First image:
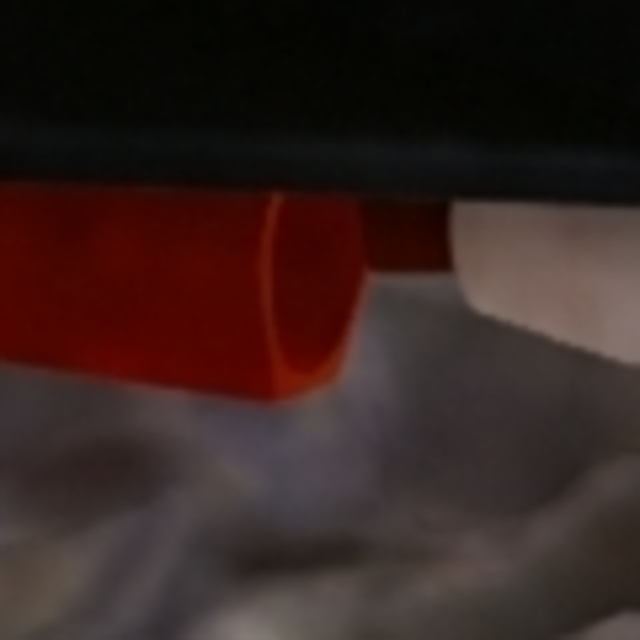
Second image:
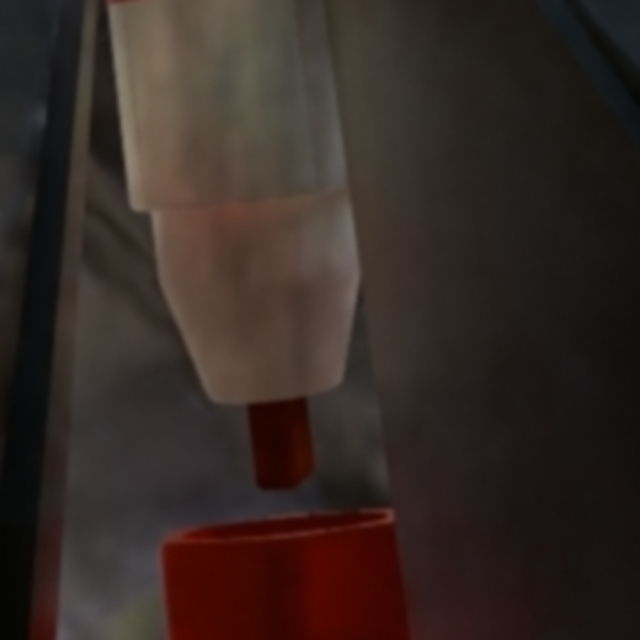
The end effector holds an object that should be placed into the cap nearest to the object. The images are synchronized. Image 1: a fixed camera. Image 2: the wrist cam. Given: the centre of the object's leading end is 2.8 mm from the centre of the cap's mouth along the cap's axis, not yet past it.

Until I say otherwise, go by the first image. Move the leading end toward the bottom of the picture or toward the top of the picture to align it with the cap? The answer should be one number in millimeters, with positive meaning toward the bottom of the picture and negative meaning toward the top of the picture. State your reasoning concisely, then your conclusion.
Leading end at [368, 220], cap at [322, 234]
Gap along the axis ≈ 2.8 mm
Pushed straight in, it lands at [316, 214]
Its miss has a component of 19.8 px toward the top of the picture
Scale that way ≈ 20.24 px/mm
Offset = 19.8 / 20.24 = 1.0 mm
Answer: 1.0
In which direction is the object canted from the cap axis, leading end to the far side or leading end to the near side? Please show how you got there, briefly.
If it were straight, the object would be seen about 71° from end-on
It's seen about 67° from end-on
Its back end leans 71 - 67 = 4° to the near side, so its leading end points to the far side
Answer: far side
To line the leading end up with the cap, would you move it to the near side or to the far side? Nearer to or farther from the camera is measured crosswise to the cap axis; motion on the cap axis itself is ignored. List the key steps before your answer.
The first image: leading end at [368, 220], cap at [322, 234]
The second image: leading end at [286, 483], cap at [285, 526]
Let g be the gap along the axis, d the offset away from the first image's camera, and s the offset downward in the first image
s ≈ -1.0 mm
In the first image it looks 2.2 mm out along the axis: 0.94 g + 0.34 d = 2.2
In the second image it looks 0.3 mm across the axis (right is positive): -0.75 d + 0.66 s = 0.3
Solving: g = 2.8 mm, d = -1.3 mm
Answer: far side
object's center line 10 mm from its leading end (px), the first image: [560, 217]
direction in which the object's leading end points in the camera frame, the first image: [-0.86, -0.09, 0.49]
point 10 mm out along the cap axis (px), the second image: [270, 371]
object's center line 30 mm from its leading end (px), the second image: [233, 34]
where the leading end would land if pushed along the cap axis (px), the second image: [291, 527]
